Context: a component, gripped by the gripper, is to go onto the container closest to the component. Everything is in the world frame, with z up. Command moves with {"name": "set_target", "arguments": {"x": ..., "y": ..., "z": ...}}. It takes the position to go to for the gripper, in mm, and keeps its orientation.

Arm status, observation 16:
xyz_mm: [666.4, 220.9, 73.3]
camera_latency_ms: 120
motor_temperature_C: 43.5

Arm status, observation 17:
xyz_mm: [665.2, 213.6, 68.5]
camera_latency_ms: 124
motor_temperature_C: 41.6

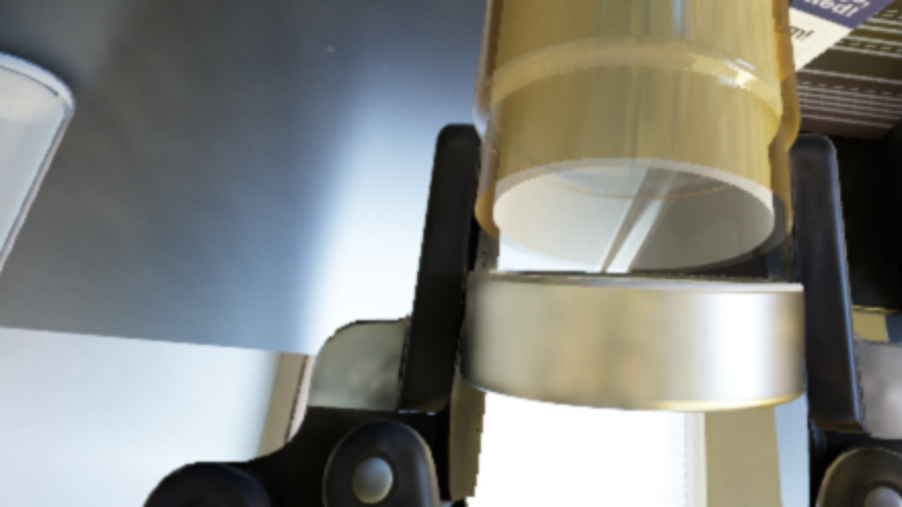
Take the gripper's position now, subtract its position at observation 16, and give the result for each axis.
[-1.2, -7.3, -4.8]
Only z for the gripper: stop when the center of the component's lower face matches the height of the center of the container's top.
{"name": "set_target", "arguments": {"x": 665.2, "y": 213.6, "z": 54.4}}
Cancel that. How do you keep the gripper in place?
{"name": "set_target", "arguments": {"x": 665.2, "y": 213.6, "z": 68.5}}
